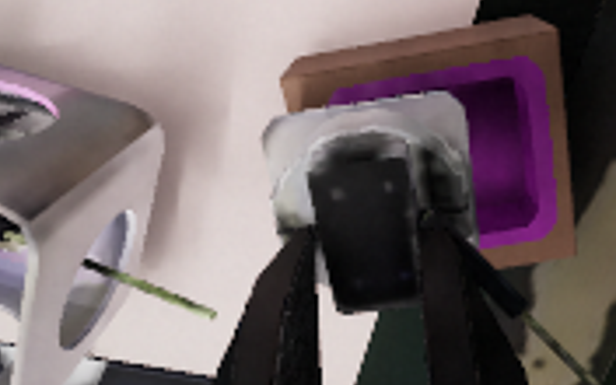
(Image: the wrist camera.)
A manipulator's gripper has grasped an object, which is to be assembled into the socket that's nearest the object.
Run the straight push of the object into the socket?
No. Shift the object 20.1 mm right and 3.6 mm to the far side. Then push it straight in.
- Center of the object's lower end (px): (374, 187)
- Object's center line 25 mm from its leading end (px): (371, 237)
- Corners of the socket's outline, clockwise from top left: (340, 104), (525, 72), (541, 225), (373, 252)
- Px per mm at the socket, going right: 3.4
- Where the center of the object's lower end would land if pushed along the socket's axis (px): (376, 161)
